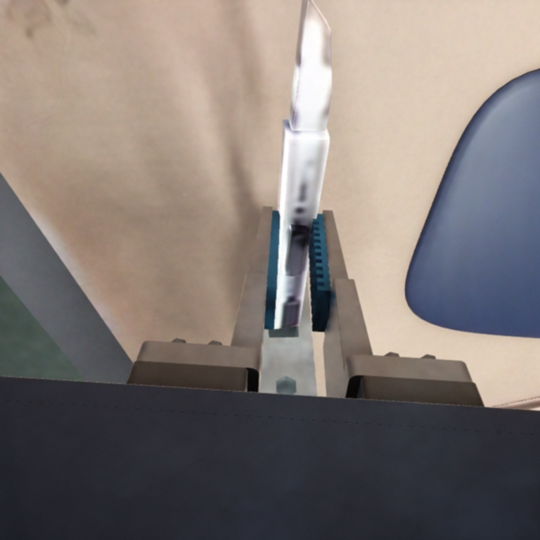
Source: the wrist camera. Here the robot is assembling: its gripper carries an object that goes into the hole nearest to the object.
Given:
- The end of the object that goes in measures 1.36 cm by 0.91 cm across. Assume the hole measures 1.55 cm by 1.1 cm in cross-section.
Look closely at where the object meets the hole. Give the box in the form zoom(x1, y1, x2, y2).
zoom(240, 260, 350, 370)
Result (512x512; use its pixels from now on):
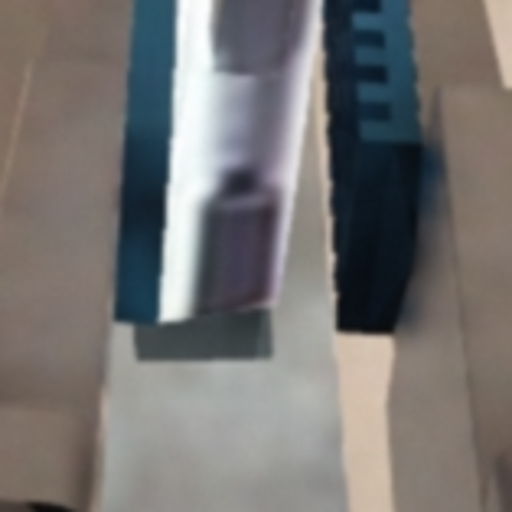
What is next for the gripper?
Roll the object 8.6° clockwise, as seen from its back end. Then push it straight in.
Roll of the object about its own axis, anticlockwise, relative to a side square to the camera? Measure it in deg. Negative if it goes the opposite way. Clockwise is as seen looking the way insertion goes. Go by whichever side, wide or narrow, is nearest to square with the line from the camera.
17.8
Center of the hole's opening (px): (202, 315)
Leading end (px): (210, 284)
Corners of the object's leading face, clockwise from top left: (143, 257), (261, 240), (277, 310), (157, 328)
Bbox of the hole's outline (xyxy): [131, 271, 274, 361]
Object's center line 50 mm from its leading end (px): (243, 29)
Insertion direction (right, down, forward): [-0.02, 0.56, 0.83]
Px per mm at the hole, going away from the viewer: 8.0
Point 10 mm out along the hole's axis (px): (206, 272)
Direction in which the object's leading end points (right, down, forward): [-0.03, 0.55, 0.83]
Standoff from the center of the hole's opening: 0.7 cm
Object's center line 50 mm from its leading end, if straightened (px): (234, 22)
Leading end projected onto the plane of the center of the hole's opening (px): (207, 313)
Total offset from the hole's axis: 0.1 cm
